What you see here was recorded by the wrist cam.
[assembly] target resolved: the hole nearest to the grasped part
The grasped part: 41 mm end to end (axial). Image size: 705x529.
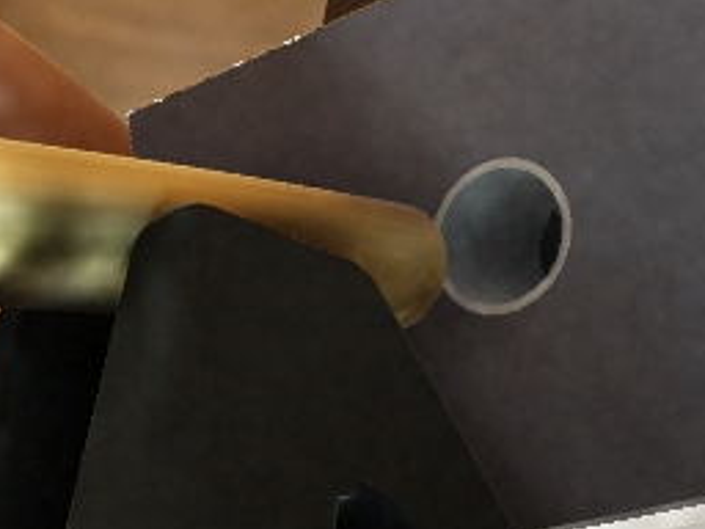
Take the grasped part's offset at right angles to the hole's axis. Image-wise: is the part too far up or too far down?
Too far down
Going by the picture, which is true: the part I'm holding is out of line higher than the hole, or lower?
lower
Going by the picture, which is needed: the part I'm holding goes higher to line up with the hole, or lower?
higher
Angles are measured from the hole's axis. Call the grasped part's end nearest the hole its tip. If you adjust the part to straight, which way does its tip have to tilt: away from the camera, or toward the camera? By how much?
Toward the camera, 4 degrees
